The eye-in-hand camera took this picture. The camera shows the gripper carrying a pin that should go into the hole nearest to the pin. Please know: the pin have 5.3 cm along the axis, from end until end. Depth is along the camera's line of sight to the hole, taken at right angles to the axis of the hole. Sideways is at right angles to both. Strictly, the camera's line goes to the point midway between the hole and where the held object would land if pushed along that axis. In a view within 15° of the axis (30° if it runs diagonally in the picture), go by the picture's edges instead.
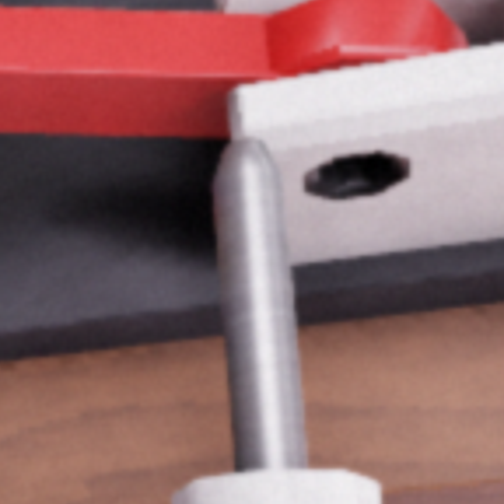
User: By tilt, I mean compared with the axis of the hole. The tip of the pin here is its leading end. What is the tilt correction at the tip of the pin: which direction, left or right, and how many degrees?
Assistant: Left, 2°
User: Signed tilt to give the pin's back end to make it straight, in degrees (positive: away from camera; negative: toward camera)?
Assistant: -6°
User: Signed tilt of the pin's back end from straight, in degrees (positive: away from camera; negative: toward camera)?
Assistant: +6°
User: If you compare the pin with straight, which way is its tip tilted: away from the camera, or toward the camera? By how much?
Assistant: Toward the camera, 6 degrees
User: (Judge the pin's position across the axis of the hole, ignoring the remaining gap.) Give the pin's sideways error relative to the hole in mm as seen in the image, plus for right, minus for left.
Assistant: -7.7 mm
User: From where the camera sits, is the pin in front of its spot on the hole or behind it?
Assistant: in front
